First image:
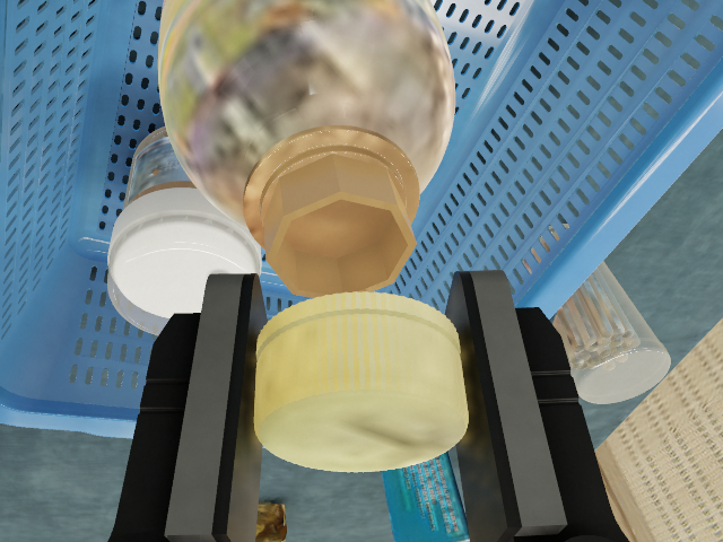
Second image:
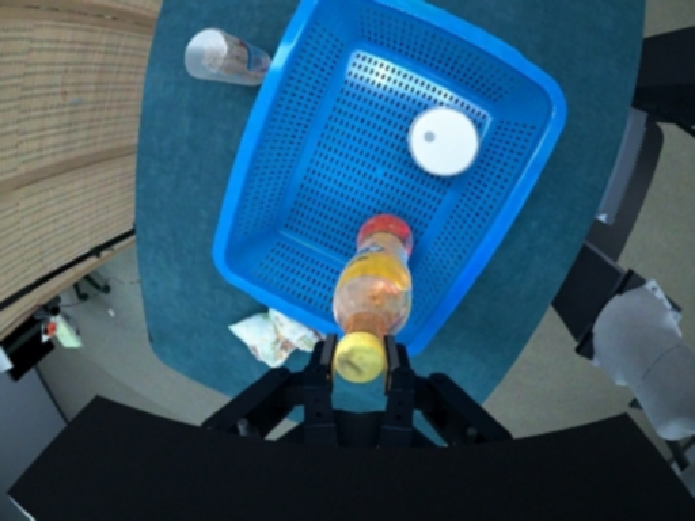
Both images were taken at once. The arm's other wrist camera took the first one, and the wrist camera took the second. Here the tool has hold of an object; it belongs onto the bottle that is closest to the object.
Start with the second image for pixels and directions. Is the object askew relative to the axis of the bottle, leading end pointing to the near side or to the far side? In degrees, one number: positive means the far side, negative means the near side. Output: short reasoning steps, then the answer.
Leading end at [359, 352]
10 mm back along its center line: [359, 361]
If it were straight, that would be at [357, 362]
The difference has a component of 1.8 px to the near side
At about 1.18 px/mm, that's 1.8 / 1.18 = 1.5 mm
Its tail end leans asin(1.5 / 10) = 9° that way, so its leading end points to the far side
Answer: +9

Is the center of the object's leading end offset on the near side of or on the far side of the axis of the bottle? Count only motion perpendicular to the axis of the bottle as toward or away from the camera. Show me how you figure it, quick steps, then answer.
The second image: leading end at [359, 352], bottle at [363, 341]
The first image: leading end at [358, 348], bottle at [342, 251]
Let g be the gap along the axis, d the offset away from the second image's camera, and s the offset to the right in the second image
s ≈ -0.5 mm
In the second image it looks 7.1 mm out along the axis: 0.63 g + 0.78 d = 7.1
In the first image it looks 14.8 mm out along the axis: 0.69 g - 0.7 d - 0.17 s = 14.8
Solving: g = 16.8 mm, d = -4.5 mm
Answer: Near side

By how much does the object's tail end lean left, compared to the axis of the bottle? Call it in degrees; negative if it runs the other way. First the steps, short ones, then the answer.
Leading end at [359, 352]
10 mm back along its center line: [359, 361]
If it were straight, that would be at [357, 362]
The difference has a component of 1.7 px right
At about 1.64 px/mm, that's 1.7 / 1.64 = 1.0 mm
Its tail end leans asin(1.0 / 10) = 6° that way, so its leading end points left
Answer: -6
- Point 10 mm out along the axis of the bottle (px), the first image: [351, 295]
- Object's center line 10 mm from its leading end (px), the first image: [359, 410]
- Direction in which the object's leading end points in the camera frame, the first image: [-0.03, -0.80, 0.60]
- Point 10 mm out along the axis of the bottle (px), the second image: [361, 350]
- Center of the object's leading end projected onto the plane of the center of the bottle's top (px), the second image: [363, 336]
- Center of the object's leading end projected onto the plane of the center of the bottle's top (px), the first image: [343, 271]

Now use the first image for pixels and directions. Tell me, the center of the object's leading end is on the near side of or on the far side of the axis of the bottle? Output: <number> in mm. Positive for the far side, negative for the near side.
+4.5
